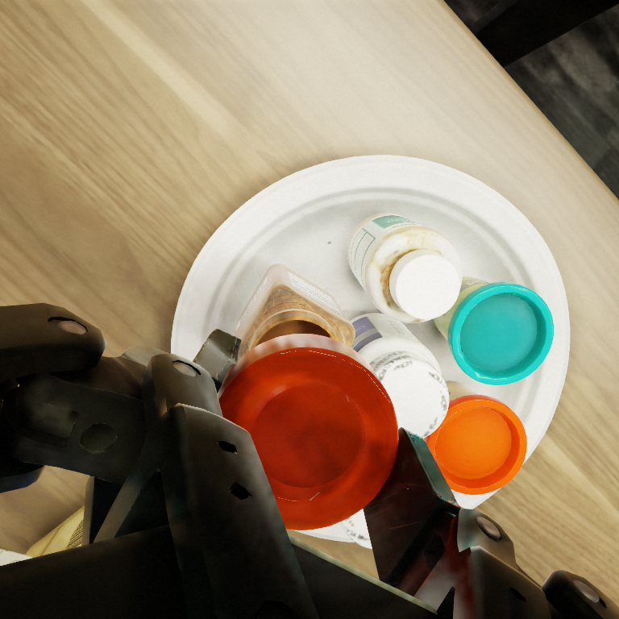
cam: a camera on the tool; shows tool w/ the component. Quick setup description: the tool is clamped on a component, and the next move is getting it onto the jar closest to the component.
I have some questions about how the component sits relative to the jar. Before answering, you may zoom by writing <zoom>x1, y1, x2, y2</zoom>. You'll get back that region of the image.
<zoom>150, 230, 520, 600</zoom>
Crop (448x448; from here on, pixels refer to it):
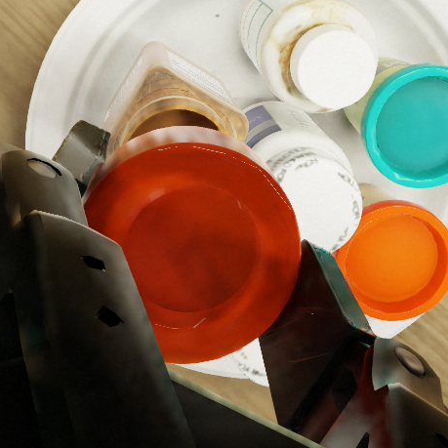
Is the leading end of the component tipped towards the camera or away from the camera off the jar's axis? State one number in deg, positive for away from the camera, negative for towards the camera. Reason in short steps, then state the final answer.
If it were straight, the component would be seen about 23° from end-on
It's seen about 19° from end-on
Its rear end leans 23 - 19 = 4° towards the camera, so its leading end points away from the camera
So: +4
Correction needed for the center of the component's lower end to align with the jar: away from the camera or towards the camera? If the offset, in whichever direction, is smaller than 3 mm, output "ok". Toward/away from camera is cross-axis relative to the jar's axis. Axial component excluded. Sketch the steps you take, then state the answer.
Leading end at [182, 230], jar at [177, 161]
Gap along the axis ≈ 76.7 mm
Pushed straight on, it lands at [170, 136]
Its miss has a component of 25.8 px towards the camera
Scale that way ≈ 3.03 px/mm
Offset = 25.8 / 3.03 = 8.5 mm
So: away
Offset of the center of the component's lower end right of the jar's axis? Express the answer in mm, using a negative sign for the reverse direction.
-0.9
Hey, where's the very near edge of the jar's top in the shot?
[169, 104]
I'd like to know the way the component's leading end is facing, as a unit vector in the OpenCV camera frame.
[-0.06, -0.14, 0.99]
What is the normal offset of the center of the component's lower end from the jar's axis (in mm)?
8.6
